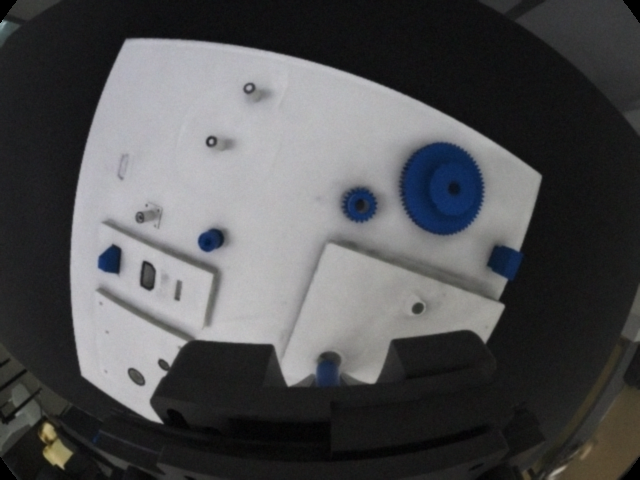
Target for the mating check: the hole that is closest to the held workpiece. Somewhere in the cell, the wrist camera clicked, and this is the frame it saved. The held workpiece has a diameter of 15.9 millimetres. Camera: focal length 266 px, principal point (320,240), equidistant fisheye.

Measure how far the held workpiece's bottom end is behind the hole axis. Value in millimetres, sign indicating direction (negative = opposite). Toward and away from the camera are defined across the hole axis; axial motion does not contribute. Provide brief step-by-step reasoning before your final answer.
Leading end at (327,369), hole at (329,361)
Gap along the axis ≈ 4.1 mm
Pushed straight in, it lands at (327,366)
Its miss has a component of 5.5 px away from the viewer
Scale that way ≈ 1.07 px/mm
Offset = 5.5 / 1.07 = 5.1 mm
Final answer: 5.1

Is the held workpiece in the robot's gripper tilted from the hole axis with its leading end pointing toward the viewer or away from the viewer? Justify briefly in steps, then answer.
Leading end at (327,369)
20 mm back along its center line: (327,382)
If it were straight, that would be at (327,388)
The difference has a component of 5.2 px toward the viewer
At about 1.1 px/mm, that's 5.2 / 1.1 = 4.7 mm
Its tail end leans asin(4.7 / 20) = 14° that way, so its leading end points away from the viewer
Final answer: away

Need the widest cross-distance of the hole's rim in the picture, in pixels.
24

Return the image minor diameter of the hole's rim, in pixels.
19

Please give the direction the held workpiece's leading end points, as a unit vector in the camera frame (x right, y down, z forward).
[0.01, 0.06, 1.00]

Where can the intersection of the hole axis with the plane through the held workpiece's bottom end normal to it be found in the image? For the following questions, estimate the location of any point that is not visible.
(329,364)
